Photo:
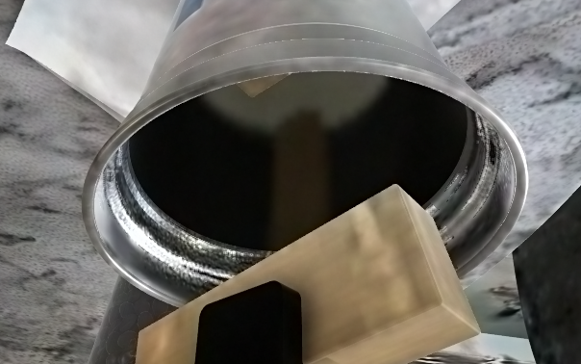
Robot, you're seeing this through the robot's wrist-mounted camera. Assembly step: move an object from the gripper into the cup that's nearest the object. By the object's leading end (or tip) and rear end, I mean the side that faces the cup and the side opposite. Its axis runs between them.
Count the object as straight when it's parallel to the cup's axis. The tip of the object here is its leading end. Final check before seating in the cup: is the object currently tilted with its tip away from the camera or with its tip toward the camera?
It is tilted with its tip 4° away from the camera.

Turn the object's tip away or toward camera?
toward

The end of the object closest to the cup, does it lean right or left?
It leans left.

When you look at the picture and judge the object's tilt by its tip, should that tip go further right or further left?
The tip should go further right.

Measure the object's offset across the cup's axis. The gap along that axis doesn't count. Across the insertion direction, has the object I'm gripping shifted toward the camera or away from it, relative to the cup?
It has shifted away from the camera.

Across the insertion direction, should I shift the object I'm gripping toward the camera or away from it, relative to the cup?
I should shift it toward the camera.

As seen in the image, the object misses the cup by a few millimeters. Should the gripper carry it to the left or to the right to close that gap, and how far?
To the right, 6.5 mm
